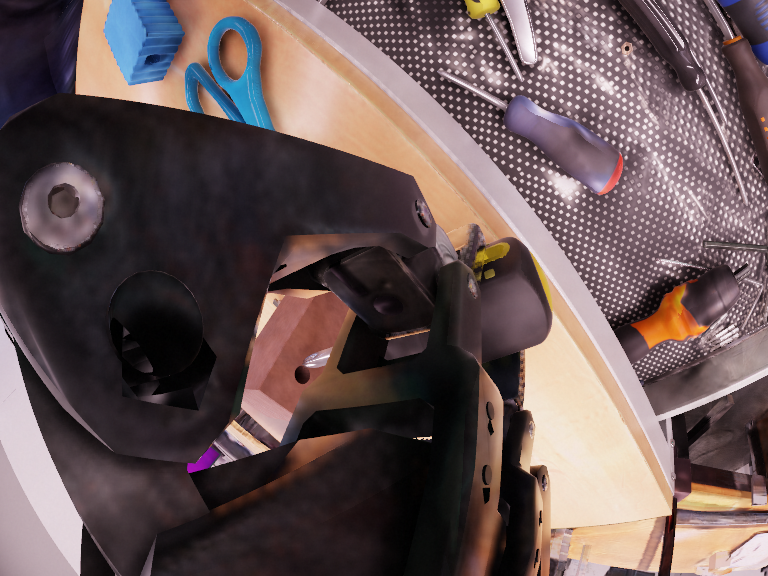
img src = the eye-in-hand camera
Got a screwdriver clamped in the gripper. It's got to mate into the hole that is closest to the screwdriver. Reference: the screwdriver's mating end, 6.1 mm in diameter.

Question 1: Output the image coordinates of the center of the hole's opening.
(302, 374)
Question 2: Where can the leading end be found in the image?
(304, 363)
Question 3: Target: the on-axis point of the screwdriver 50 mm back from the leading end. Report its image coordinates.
(409, 329)
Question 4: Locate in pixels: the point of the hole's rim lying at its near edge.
(294, 375)
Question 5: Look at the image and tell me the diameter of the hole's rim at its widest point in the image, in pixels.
19 px
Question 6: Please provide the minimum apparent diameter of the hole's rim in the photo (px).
15 px
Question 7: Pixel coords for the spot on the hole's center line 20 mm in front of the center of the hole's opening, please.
(331, 373)
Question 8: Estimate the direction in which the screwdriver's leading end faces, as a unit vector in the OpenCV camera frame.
[-0.84, 0.35, 0.42]
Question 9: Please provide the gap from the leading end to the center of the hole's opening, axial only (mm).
2.7 mm
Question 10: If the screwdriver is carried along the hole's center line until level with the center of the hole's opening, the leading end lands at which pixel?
(300, 364)
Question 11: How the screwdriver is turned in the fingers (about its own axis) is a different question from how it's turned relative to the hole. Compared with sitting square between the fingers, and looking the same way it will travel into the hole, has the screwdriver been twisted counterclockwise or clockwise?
counterclockwise
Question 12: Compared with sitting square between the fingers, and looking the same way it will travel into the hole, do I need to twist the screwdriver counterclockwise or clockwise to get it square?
clockwise
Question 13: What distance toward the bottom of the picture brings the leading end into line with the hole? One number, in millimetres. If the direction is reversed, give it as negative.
4.6
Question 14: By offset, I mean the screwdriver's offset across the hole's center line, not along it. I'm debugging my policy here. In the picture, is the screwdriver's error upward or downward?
Upward
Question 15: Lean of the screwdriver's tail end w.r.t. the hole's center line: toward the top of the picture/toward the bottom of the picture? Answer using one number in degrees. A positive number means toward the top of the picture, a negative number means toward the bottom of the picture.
9
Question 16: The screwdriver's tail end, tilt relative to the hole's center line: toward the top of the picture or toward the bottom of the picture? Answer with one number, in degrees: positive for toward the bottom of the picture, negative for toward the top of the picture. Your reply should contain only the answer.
-9
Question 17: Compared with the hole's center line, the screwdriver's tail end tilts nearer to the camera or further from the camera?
Further
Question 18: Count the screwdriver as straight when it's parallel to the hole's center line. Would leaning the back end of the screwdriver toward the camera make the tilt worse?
No
